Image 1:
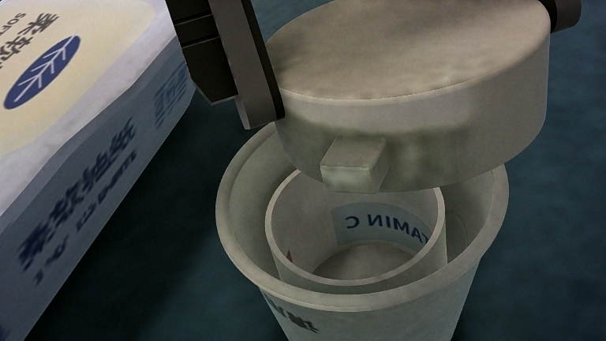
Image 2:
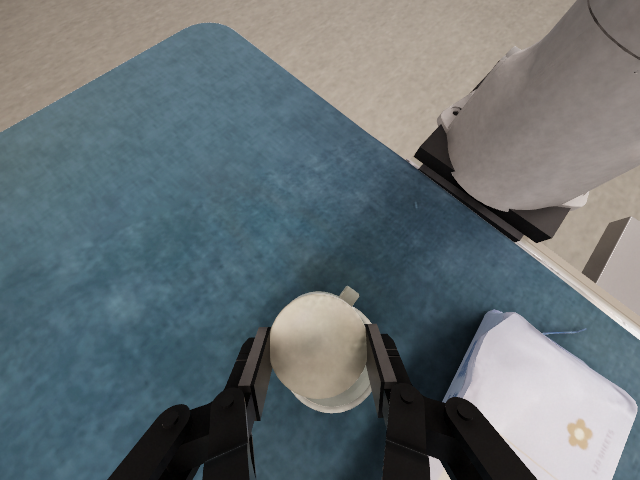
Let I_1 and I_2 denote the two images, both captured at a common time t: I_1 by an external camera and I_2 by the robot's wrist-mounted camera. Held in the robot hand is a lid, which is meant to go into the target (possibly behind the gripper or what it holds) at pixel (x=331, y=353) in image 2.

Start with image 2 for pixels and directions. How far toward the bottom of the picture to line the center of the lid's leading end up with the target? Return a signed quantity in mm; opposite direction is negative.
15
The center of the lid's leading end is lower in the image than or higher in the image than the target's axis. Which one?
Higher
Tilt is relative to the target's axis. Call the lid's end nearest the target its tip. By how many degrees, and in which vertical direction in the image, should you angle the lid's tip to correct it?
12° down
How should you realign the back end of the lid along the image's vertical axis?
Tilt it up
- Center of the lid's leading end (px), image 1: x=408, y=116
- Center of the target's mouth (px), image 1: x=355, y=180
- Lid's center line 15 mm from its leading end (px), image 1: x=398, y=49
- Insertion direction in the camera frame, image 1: [0.17, 0.70, 0.69]
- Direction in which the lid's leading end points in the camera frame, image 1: [0.20, 0.82, 0.53]
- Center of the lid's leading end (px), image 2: x=318, y=334
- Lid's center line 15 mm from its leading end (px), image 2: x=318, y=343
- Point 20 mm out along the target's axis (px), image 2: x=333, y=359
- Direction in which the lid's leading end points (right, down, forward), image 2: [0.01, 0.10, 0.99]
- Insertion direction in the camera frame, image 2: [-0.02, 0.30, 0.95]
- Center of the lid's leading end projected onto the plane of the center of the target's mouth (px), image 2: x=318, y=331
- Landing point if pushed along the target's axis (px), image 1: x=415, y=209
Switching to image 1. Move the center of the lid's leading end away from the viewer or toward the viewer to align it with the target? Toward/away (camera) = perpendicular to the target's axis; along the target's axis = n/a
Away
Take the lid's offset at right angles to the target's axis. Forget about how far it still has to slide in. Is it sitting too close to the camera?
Yes
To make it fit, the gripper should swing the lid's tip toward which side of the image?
Left
